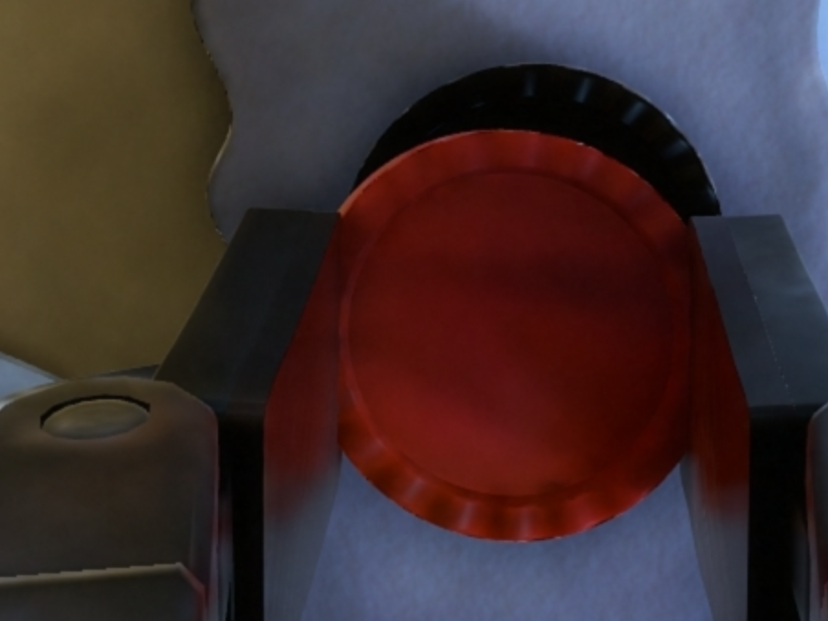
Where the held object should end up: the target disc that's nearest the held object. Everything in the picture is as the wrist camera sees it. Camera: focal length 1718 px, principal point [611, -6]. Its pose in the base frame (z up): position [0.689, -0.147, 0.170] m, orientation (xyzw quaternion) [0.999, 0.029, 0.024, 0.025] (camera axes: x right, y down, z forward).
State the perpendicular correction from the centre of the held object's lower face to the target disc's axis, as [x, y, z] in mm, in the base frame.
[2.1, 4.9, 0.0]

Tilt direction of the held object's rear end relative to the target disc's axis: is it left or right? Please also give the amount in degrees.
Right, 0.4°

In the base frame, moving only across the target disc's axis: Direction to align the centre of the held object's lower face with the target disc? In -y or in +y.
+y

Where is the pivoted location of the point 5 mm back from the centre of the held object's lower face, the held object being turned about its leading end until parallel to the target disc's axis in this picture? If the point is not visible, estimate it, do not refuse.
[503, 341]

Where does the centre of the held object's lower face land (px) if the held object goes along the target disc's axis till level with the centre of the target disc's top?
[505, 314]

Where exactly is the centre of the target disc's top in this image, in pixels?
[534, 255]

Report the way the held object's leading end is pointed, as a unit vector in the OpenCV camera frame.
[-0.05, 0.04, 1.00]

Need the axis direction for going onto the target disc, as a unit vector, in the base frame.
[0.00, 0.00, -1.00]

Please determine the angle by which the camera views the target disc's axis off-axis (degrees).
11.5°

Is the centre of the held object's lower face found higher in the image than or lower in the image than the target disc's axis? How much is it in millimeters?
Lower, 5 mm

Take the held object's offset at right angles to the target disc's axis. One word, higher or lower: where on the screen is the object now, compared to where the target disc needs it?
lower

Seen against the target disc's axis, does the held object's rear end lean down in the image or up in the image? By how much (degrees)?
Up, 4.9°

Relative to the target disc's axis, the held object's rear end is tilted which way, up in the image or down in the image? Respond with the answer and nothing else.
Up

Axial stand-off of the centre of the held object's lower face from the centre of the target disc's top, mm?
Unclear from nearly end-on: roughly 0 to 15 mm. A look from the side would settle it.
